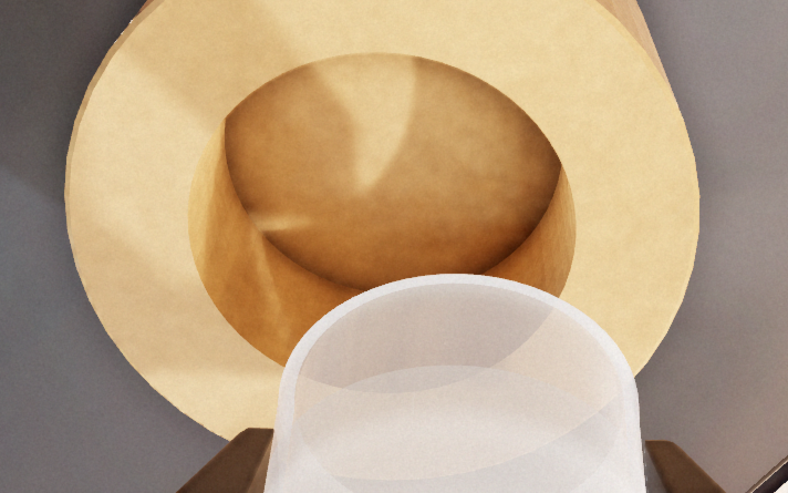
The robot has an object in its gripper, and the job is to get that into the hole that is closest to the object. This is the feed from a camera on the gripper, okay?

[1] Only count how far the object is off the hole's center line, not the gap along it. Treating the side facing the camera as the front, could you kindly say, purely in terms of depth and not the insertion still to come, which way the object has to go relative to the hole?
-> Toward the front
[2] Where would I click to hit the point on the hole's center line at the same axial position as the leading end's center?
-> (374, 286)
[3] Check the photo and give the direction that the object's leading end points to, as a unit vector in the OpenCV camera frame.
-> [0.02, -0.54, 0.84]
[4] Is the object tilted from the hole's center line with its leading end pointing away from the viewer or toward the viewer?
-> toward
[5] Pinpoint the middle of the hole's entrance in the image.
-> (382, 234)
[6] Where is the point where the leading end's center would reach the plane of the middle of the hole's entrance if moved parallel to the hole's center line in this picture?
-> (459, 352)
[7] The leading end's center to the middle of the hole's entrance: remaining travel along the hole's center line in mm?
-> 10 mm
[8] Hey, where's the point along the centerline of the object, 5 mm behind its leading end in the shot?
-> (457, 449)
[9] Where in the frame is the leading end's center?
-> (458, 411)
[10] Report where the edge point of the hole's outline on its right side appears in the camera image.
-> (575, 247)
